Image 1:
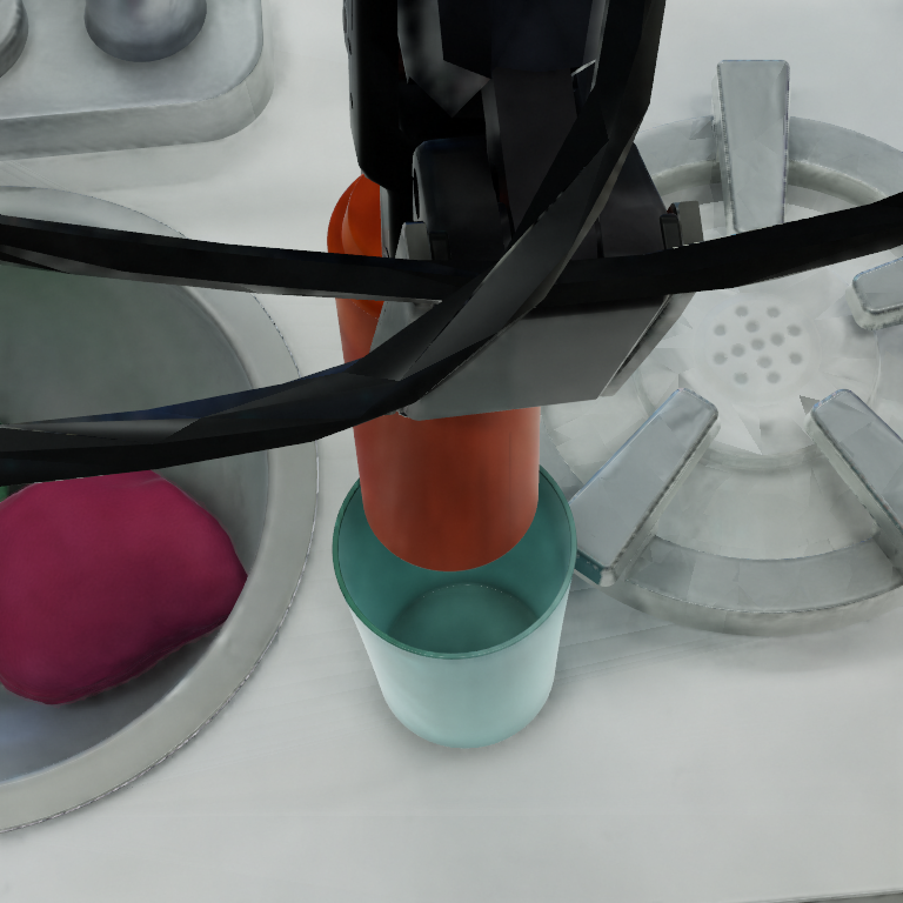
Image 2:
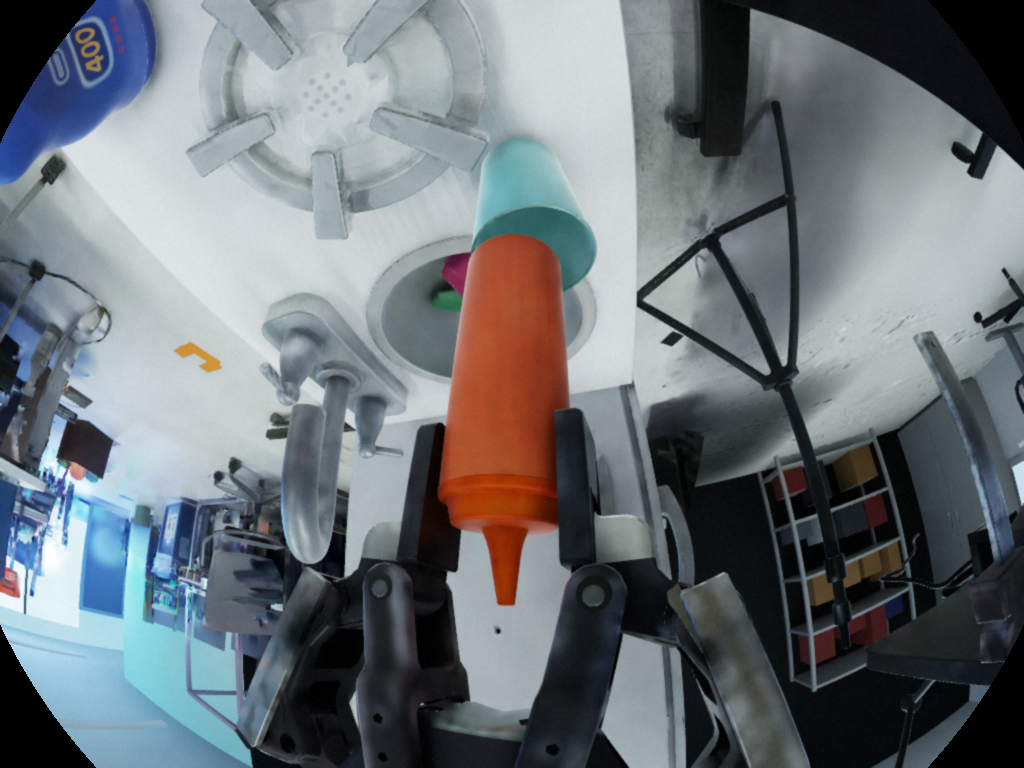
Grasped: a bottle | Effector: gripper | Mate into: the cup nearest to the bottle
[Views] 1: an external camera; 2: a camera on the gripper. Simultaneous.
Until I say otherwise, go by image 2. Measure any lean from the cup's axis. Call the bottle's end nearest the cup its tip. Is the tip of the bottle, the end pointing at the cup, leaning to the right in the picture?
Yes
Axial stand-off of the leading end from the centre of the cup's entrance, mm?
4 mm
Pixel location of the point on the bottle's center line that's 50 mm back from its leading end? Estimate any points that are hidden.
(510, 386)
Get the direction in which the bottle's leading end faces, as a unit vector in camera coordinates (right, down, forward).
[0.03, -0.86, 0.51]
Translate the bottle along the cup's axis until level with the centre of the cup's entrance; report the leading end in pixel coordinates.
(513, 261)
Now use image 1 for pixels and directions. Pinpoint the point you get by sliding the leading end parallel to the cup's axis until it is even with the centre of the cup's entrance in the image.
(451, 505)
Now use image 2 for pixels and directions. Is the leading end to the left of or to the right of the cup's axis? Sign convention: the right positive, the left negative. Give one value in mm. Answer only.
-8
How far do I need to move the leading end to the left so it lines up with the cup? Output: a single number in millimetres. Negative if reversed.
-8
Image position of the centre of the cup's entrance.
(534, 256)
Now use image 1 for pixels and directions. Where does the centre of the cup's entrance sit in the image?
(454, 543)
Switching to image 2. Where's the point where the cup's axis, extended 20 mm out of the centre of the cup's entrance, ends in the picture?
(540, 295)
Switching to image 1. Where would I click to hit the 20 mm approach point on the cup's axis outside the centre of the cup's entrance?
(450, 500)
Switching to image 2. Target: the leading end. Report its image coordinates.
(514, 268)
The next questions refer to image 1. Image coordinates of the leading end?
(450, 497)
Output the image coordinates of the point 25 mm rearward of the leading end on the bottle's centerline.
(446, 429)
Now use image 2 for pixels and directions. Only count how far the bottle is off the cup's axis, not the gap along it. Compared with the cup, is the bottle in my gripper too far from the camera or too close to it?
It's too far from the camera.
